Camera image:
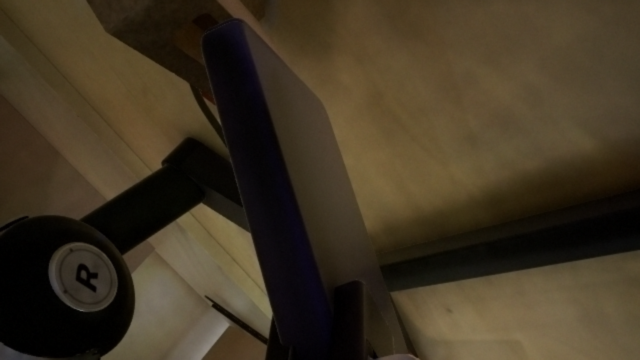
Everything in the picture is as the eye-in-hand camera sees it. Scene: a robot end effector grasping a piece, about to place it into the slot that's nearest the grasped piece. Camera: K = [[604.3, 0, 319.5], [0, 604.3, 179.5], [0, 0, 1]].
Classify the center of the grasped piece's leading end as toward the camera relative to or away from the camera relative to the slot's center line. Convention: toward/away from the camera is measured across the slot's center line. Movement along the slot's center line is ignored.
toward
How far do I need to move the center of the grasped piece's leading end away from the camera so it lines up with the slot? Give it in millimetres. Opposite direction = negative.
24
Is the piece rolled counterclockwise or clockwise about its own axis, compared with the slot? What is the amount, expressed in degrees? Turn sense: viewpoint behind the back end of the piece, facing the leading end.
1° counterclockwise
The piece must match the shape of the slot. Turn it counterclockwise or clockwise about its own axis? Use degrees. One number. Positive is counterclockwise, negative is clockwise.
-1
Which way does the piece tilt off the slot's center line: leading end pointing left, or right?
right
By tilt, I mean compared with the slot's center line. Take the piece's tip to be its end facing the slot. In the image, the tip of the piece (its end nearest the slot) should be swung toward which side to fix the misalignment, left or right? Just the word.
left
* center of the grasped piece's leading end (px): (270, 68)
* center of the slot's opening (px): (239, 68)
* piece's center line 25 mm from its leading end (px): (292, 138)
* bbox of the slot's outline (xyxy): [176, 16, 284, 102]
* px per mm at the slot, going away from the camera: 1.2
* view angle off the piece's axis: 64°
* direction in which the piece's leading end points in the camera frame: [-0.30, -0.92, 0.25]
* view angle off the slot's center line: 64°
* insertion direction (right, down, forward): [-0.55, -0.80, 0.23]
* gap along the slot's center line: 18 mm
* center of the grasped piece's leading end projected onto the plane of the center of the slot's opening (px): (241, 26)
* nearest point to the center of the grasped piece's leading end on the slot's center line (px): (264, 105)
